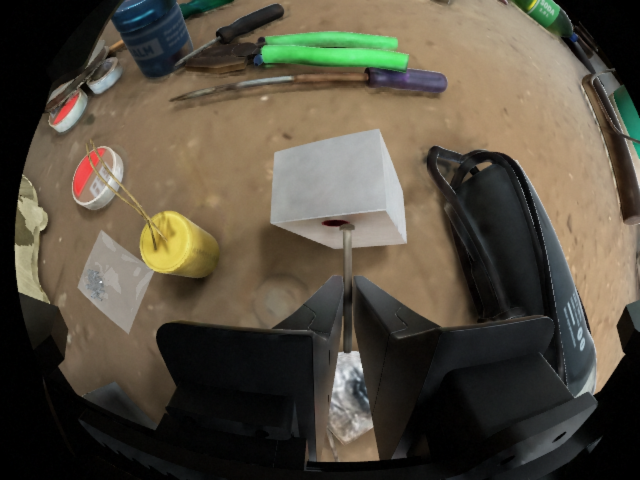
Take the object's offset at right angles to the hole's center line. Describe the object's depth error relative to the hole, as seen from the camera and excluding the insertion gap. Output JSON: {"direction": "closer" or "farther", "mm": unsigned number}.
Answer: {"direction": "closer", "mm": 5}
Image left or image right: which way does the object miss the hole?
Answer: Image right
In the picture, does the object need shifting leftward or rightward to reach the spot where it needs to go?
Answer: It needs shifting leftward.
